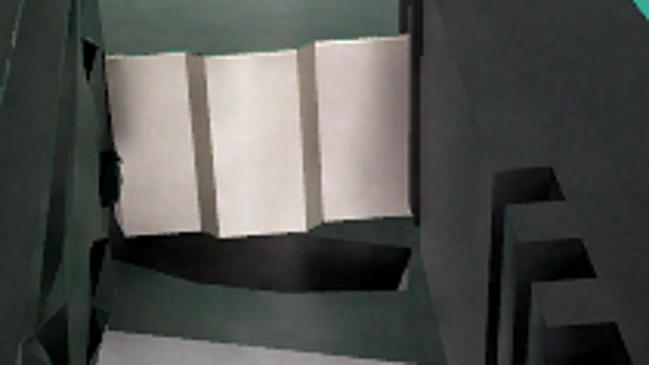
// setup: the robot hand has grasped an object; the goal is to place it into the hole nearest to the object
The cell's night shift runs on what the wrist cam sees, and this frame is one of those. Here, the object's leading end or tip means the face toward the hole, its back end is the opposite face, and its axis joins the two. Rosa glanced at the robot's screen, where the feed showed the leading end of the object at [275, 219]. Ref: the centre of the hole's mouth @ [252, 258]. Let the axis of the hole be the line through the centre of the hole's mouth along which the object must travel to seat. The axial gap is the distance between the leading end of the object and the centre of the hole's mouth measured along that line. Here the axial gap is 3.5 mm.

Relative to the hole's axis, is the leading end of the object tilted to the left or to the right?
right
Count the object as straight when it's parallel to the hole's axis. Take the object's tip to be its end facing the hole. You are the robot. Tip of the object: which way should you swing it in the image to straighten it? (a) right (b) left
b
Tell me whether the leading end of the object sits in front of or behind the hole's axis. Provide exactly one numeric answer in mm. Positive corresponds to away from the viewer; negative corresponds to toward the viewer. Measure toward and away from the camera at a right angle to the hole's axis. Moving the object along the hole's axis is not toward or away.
0
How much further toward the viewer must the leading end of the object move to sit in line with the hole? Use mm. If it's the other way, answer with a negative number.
0
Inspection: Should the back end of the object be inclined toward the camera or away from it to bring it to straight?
The back end should be inclined 13° toward the camera.
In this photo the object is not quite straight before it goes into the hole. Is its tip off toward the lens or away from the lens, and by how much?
Toward the lens, 13°
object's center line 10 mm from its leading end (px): [264, 46]
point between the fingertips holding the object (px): [262, 40]
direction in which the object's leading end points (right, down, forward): [0.06, 0.91, 0.40]
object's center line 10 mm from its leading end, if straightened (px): [316, 75]
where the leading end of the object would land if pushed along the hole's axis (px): [263, 264]
